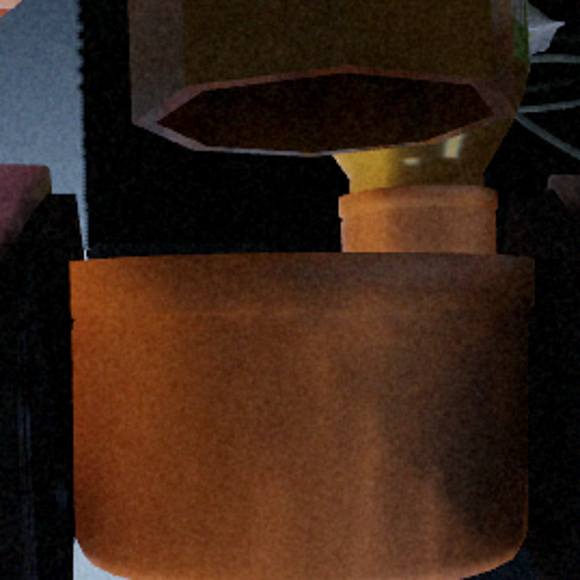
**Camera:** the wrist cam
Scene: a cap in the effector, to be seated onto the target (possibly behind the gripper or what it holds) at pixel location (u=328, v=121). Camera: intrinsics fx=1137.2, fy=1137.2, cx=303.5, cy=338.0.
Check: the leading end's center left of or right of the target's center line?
left
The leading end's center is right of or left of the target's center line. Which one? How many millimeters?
2 mm left
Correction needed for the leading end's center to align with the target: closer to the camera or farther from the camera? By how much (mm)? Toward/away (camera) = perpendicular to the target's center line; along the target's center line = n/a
0 mm
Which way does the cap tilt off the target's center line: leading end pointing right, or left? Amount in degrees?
1 degree right
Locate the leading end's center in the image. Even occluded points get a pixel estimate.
(298, 263)
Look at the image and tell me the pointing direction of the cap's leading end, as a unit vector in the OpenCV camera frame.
[-0.01, -1.00, -0.03]
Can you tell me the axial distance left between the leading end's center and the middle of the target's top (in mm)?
9
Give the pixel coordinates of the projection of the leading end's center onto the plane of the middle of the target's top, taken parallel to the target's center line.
(293, 123)
